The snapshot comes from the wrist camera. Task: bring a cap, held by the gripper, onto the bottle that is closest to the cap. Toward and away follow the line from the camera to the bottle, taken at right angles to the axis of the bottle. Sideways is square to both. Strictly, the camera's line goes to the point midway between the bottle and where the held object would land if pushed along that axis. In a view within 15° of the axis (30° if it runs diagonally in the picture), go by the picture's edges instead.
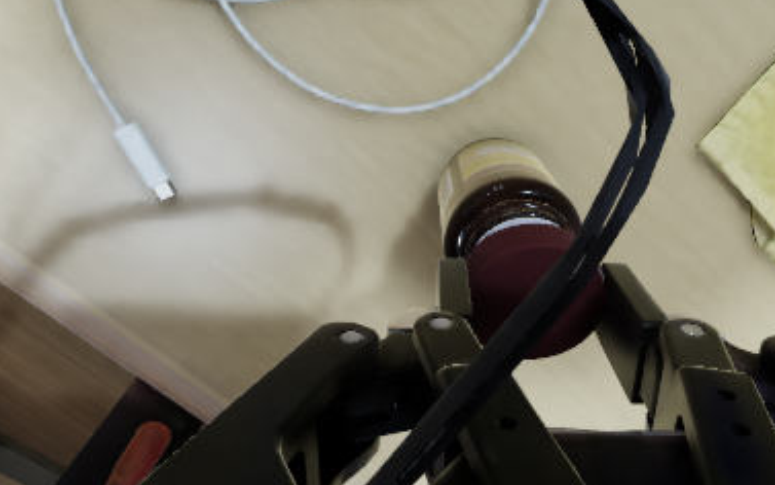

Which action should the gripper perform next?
Tilt the cap's back end 6° to the right and 10° toward the viewer, pivoting on its leading end. Then slide it straight on.
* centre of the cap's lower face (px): (528, 283)
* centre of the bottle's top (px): (525, 274)
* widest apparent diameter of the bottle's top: 120 px
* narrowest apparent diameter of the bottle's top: 106 px
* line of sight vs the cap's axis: 38°
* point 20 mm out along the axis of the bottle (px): (538, 306)
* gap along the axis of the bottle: 5.5 mm
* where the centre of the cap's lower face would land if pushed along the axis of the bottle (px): (525, 275)
